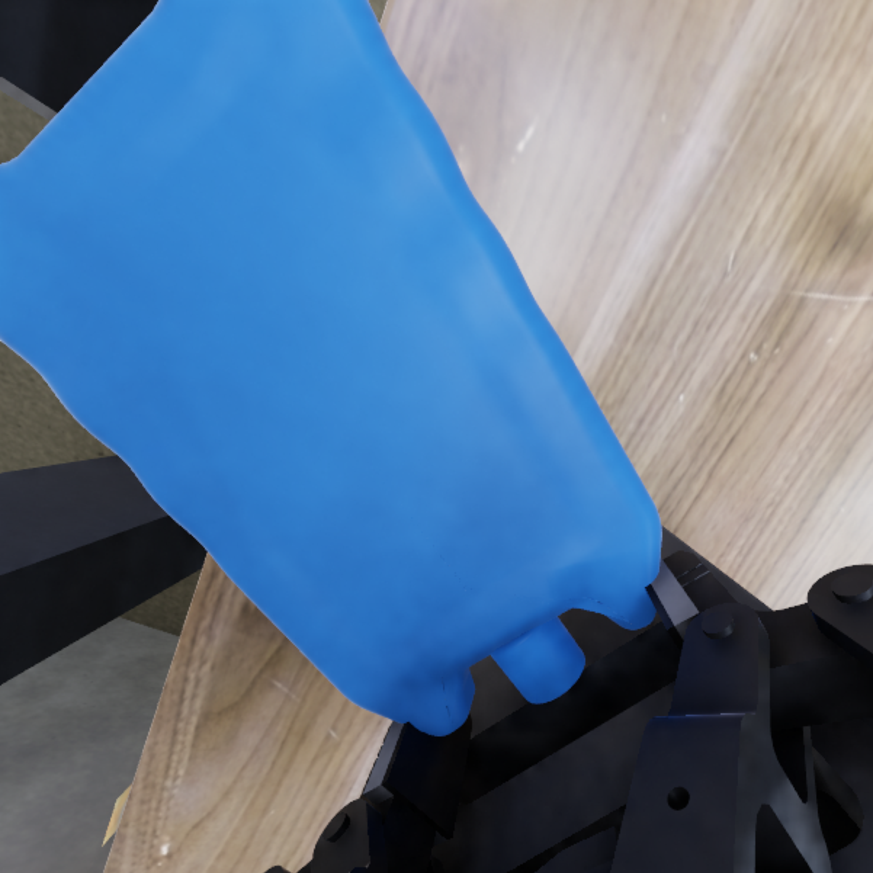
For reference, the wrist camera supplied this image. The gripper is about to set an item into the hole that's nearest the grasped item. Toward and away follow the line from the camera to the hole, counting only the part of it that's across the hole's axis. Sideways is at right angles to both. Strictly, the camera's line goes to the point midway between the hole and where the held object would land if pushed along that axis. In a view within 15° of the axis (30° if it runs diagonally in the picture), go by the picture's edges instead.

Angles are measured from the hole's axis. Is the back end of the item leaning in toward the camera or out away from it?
away

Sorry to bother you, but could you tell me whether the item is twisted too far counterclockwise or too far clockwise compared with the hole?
Clockwise

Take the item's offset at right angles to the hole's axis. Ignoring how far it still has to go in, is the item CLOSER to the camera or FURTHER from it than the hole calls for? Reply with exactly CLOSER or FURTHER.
CLOSER

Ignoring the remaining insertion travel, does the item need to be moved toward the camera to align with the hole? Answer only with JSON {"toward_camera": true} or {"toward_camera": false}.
{"toward_camera": false}

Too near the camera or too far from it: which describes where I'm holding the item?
Too near the camera.
